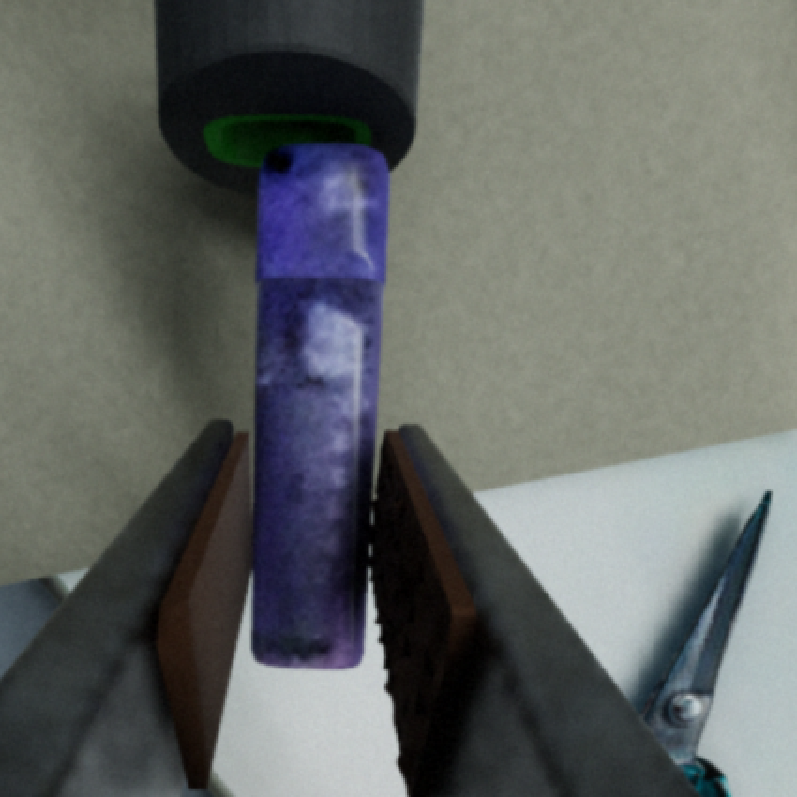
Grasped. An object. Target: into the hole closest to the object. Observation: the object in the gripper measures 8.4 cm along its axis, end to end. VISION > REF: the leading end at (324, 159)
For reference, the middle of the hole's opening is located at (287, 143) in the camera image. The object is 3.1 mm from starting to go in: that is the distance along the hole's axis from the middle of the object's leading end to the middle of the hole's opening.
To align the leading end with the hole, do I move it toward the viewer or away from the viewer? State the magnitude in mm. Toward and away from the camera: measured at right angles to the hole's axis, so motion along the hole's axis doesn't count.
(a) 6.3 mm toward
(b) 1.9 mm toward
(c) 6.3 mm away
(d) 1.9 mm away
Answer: d

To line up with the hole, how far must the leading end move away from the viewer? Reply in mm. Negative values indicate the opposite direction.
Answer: 1.9

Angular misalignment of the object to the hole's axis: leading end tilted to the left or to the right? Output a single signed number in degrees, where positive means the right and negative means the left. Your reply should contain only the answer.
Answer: 0.3

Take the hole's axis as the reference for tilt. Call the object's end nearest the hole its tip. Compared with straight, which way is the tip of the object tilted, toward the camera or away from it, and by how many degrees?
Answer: Away from the camera, 3.6°

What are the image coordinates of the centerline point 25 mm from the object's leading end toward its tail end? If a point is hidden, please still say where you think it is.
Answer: (318, 327)

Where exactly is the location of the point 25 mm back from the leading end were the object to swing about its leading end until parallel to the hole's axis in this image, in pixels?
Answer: (319, 329)

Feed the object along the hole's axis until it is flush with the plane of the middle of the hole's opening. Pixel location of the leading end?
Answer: (325, 137)
